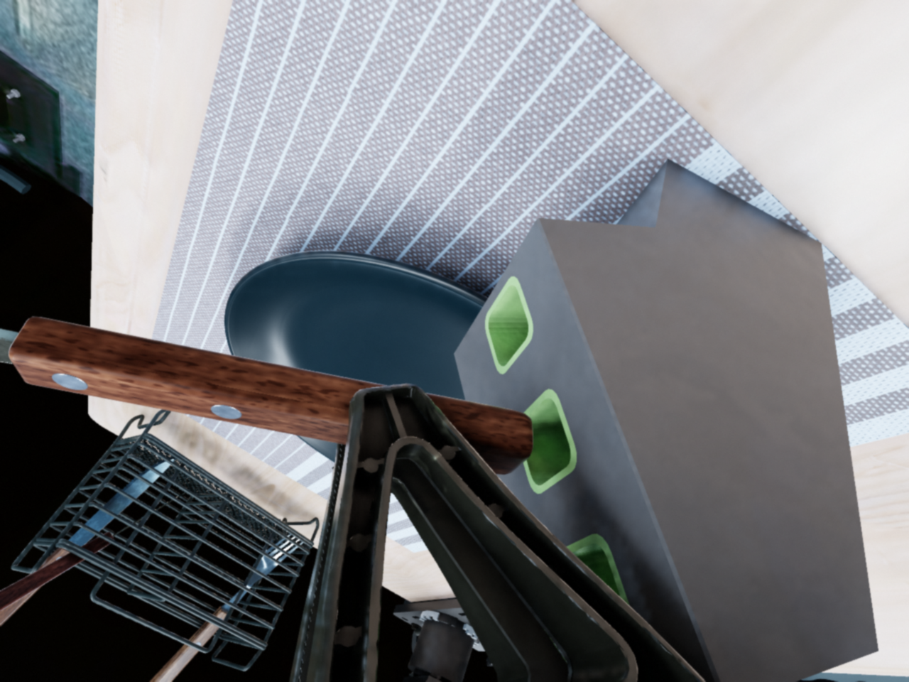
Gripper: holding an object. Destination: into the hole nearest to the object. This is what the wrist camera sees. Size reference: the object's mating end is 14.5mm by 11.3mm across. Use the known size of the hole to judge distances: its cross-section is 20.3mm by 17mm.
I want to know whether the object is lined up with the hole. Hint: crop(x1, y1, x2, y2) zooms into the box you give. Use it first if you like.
crop(460, 320, 680, 540)
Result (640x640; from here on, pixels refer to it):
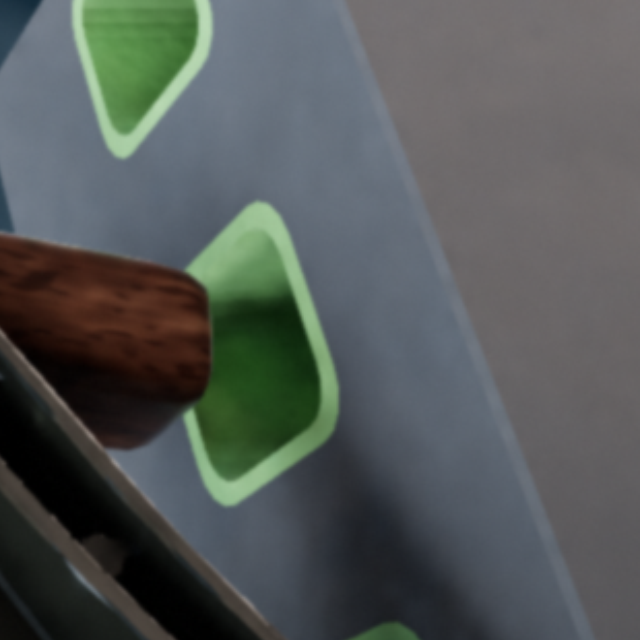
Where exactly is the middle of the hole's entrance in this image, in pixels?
(241, 356)
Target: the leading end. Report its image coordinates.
(180, 366)
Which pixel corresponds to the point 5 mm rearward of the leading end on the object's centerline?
(120, 355)
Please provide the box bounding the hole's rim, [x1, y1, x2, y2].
[164, 211, 332, 494]
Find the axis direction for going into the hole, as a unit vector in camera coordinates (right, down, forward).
[0.92, -0.01, 0.38]
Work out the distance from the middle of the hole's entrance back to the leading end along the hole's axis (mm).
9.6 mm
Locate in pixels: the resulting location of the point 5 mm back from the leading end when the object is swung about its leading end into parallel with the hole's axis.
(123, 372)
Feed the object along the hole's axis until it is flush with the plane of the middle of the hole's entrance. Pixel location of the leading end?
(285, 356)
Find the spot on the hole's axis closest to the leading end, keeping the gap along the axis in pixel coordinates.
(140, 366)
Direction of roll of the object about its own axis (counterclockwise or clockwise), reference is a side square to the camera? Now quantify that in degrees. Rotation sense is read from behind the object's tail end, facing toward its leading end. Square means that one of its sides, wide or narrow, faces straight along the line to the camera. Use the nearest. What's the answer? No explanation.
Counterclockwise, 26°
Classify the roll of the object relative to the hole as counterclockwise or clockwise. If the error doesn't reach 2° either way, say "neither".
neither
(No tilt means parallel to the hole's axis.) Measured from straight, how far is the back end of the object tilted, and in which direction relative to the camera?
6°, away from the camera
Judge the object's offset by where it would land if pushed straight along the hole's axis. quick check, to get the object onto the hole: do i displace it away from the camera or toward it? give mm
away from the camera, 6.8 mm
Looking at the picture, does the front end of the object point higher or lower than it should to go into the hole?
lower
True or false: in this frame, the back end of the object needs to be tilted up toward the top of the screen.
False
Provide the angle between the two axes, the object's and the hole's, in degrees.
16°
